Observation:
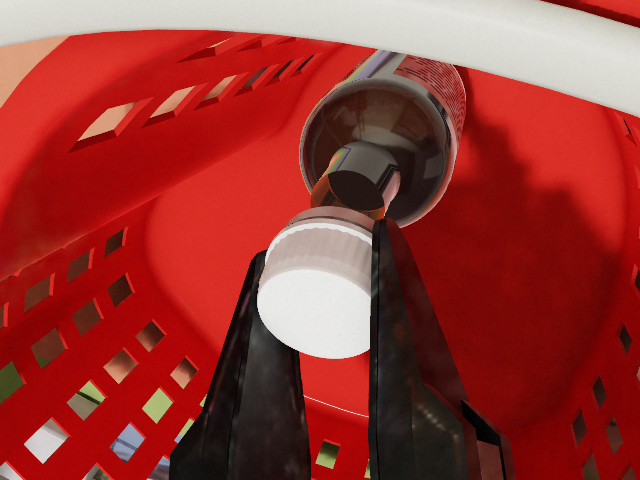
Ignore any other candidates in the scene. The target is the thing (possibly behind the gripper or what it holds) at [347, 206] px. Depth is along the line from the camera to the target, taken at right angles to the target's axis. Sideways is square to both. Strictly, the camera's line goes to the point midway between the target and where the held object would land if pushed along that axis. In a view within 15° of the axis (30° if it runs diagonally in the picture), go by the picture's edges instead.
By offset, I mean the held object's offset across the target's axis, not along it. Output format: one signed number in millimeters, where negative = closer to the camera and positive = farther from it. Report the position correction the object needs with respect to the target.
-3
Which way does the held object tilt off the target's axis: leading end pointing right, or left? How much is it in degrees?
Left, 7°
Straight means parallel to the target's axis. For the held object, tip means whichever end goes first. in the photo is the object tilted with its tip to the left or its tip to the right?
left
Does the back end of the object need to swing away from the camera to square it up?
No
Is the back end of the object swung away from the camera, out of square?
Yes
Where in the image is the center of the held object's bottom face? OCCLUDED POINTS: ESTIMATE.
(338, 253)
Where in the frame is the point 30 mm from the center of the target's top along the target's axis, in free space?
(302, 286)
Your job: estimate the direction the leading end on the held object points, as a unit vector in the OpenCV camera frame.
[0.23, -0.64, 0.73]
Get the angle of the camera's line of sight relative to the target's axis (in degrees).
27°
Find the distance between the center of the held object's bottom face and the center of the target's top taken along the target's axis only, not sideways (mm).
12 mm
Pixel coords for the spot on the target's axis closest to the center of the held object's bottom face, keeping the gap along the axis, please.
(332, 233)
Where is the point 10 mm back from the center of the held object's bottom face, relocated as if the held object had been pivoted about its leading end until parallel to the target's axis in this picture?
(324, 282)
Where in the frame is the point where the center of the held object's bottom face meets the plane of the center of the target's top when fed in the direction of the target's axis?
(352, 225)
